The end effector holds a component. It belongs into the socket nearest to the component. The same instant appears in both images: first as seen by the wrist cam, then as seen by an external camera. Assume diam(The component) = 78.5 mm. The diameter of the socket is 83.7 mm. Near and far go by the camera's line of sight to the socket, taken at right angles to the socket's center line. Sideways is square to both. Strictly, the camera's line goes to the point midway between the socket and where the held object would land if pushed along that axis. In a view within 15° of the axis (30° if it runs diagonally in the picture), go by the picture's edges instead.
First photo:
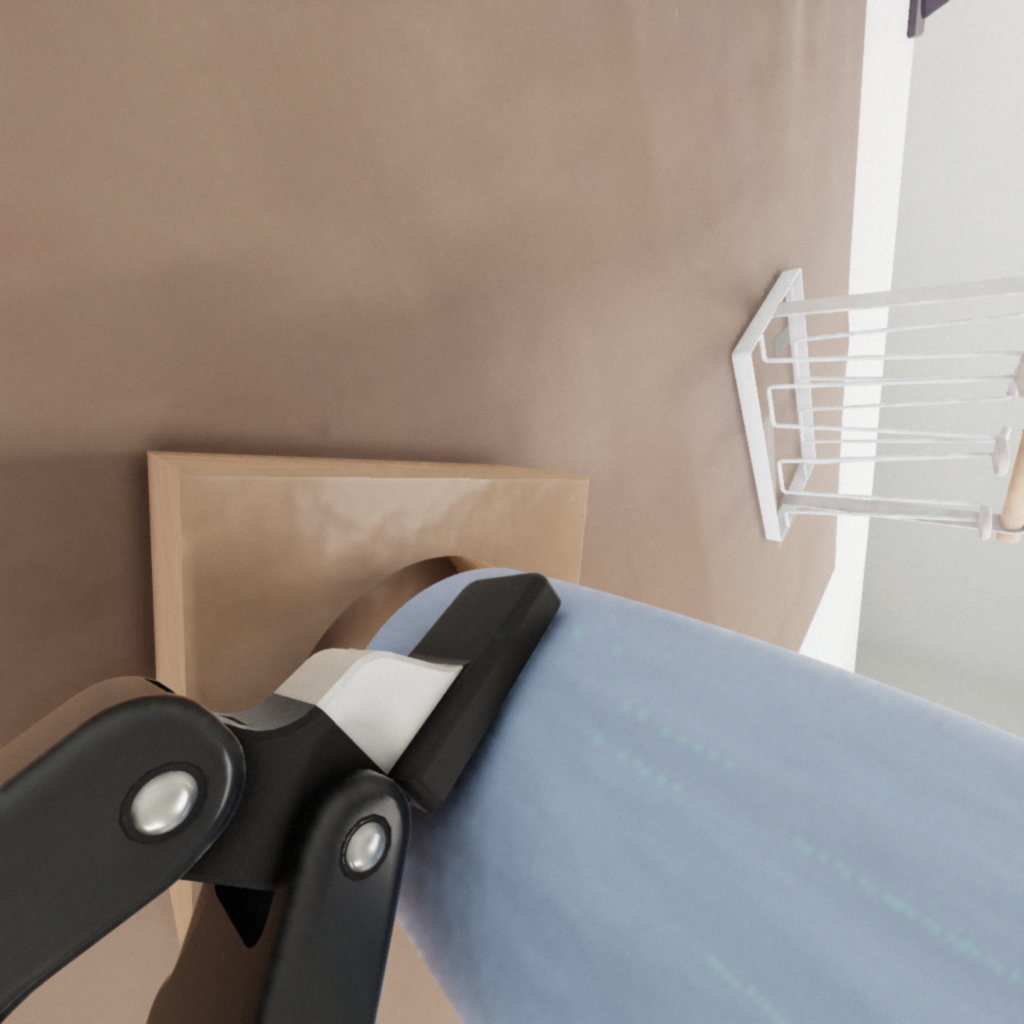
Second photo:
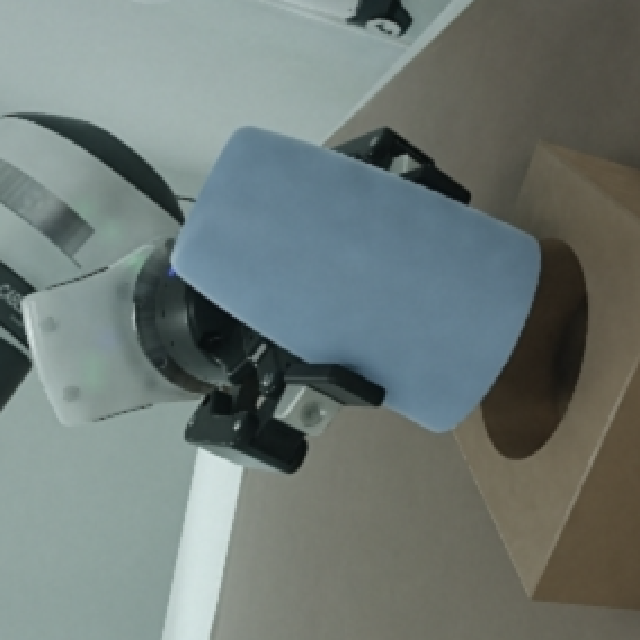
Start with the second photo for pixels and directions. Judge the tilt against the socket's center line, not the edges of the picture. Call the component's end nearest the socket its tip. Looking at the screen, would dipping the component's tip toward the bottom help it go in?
No
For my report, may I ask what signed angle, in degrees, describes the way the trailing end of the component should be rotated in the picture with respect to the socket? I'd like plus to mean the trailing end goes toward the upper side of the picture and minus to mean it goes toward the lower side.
-14°
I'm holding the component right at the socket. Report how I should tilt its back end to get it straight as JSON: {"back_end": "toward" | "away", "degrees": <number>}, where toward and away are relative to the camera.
{"back_end": "toward", "degrees": 5}
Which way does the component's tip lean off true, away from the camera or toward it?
Toward
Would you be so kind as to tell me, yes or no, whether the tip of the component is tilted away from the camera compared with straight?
No
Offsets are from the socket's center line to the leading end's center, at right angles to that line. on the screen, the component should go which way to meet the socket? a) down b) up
a
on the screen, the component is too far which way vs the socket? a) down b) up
b
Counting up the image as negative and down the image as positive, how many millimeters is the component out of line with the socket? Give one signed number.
-1.7 mm
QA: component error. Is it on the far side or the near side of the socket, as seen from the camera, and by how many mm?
Near side, 3.8 mm
